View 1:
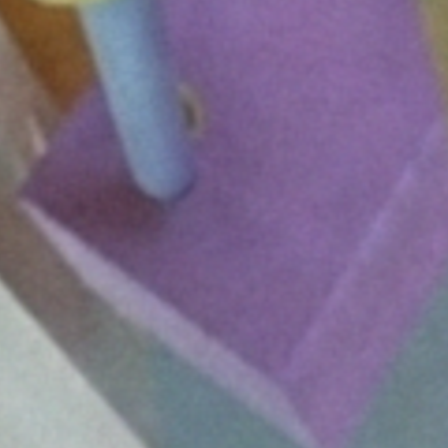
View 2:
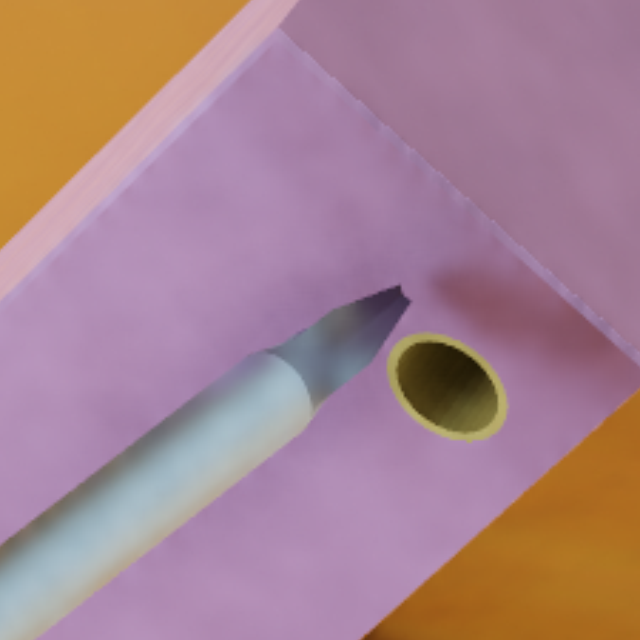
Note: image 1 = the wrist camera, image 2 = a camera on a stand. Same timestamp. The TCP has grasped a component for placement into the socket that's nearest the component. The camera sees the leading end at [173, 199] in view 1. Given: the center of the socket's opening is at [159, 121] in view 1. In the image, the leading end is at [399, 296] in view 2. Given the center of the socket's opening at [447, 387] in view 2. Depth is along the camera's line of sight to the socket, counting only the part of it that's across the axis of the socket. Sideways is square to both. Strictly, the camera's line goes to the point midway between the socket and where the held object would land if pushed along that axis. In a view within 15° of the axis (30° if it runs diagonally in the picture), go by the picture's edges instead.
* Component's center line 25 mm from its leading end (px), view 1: [153, 124]
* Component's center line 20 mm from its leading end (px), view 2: [204, 447]
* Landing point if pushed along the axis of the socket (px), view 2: [415, 276]
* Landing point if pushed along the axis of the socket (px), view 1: [178, 207]
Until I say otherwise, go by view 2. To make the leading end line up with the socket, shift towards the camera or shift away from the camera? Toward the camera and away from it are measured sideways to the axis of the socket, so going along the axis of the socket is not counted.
Away
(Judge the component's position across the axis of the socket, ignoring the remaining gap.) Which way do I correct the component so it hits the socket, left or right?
right
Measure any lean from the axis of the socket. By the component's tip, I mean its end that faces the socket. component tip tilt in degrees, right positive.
11
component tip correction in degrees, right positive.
-11
